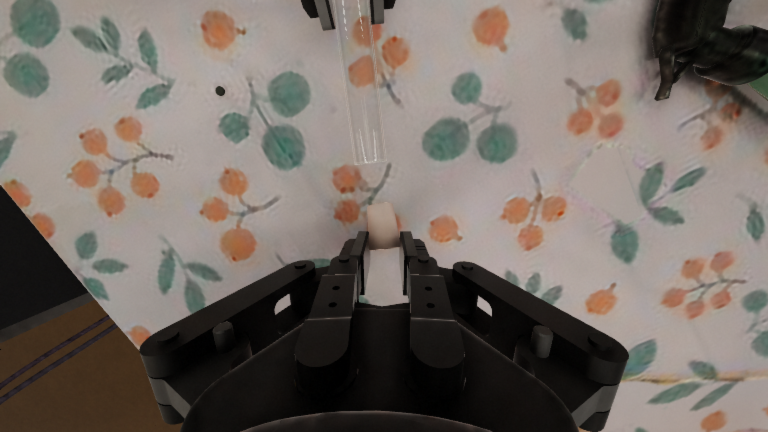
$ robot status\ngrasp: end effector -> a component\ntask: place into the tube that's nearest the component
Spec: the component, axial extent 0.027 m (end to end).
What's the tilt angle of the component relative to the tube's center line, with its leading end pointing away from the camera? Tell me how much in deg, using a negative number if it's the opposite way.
19

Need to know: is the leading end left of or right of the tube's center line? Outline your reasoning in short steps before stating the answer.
Leading end at (380, 205), tube at (370, 163)
Gap along the axis ≈ 25.8 mm
Pushed straight in, it lands at (374, 162)
Its miss has a component of 4.3 px right
Scale that way ≈ 1.68 px/mm
Offset = 4.3 / 1.68 = 2.6 mm
=> right

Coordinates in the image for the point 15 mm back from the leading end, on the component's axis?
(382, 229)

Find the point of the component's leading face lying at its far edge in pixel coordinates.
(380, 207)

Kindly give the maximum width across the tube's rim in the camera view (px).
29

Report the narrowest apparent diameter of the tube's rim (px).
1

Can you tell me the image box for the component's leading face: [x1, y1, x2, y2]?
[367, 202, 393, 207]

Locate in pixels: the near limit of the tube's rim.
(370, 162)

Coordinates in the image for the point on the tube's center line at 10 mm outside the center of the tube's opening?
(372, 179)

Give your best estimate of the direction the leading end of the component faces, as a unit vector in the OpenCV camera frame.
[-0.12, -0.98, 0.14]

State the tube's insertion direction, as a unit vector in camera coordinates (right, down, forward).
[-0.12, -0.98, -0.19]
